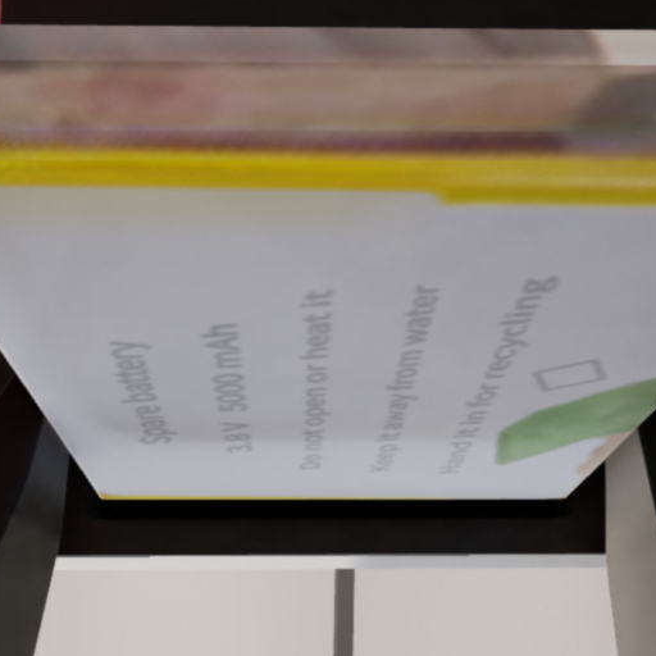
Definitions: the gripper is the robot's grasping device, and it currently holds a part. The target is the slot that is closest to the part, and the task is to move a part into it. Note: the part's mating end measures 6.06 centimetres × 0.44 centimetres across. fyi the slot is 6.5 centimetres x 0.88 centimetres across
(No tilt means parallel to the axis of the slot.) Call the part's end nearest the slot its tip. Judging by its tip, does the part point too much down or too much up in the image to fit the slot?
down
